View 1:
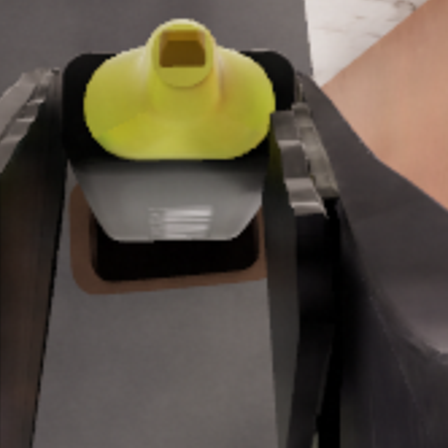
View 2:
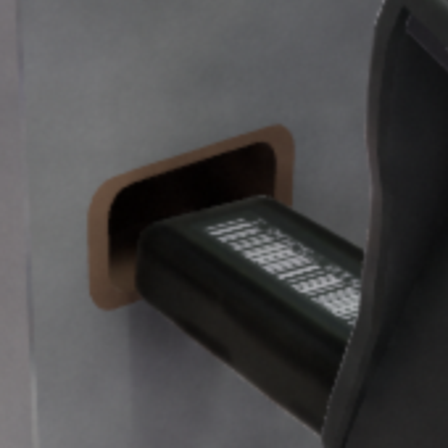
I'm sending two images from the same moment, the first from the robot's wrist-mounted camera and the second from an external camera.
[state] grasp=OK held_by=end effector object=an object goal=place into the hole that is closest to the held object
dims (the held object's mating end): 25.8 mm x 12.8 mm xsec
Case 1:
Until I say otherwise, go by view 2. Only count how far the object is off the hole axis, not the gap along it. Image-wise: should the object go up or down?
Up

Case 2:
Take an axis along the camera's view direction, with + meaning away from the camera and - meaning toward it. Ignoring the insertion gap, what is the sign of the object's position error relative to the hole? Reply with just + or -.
+

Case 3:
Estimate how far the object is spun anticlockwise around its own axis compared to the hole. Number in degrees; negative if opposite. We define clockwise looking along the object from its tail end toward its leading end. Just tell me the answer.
-4

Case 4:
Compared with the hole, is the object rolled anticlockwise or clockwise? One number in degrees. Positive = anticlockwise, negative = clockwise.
-4

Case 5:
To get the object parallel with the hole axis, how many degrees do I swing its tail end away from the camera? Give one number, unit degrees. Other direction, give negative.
+1

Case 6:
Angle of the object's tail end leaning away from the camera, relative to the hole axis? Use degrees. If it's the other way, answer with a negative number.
-1
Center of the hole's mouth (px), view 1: [173, 227]
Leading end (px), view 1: [174, 207]
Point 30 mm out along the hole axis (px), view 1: [170, 200]
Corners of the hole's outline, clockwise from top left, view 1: [87, 186], [253, 172], [262, 269], [91, 284]
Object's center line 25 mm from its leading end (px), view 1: [175, 181]
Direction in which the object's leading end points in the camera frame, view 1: [-0.05, 0.37, 0.93]
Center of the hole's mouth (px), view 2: [194, 216]
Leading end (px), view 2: [199, 241]
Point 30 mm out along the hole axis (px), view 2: [330, 300]
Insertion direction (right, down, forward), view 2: [-0.63, -0.45, 0.64]
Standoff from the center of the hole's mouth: 2 mm
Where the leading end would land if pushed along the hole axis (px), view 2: [192, 237]
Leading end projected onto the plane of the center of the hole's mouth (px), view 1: [174, 208]
